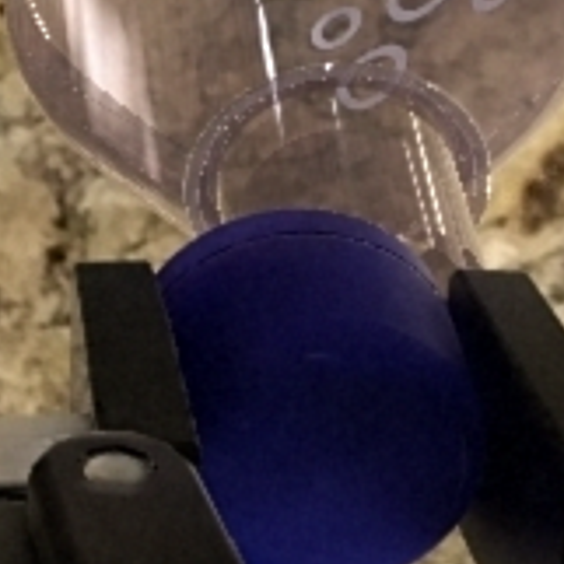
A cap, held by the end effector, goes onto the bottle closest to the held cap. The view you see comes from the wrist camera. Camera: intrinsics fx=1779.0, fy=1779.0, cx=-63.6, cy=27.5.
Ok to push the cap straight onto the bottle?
No. Tilt the cap's rear end 3.6 degrees to the left and 5.2 degrees away from the viewer, pivoting on its leading end. Move the cap 7.5 mm to the right and 3.6 mm away from the viewer. Then push it straight on.
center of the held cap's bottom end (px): (286, 341)
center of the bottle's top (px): (363, 320)
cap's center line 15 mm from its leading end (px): (313, 444)
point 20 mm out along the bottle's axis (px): (395, 473)
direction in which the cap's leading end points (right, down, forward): [0.02, -0.44, 0.90]
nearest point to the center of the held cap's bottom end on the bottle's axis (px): (371, 358)
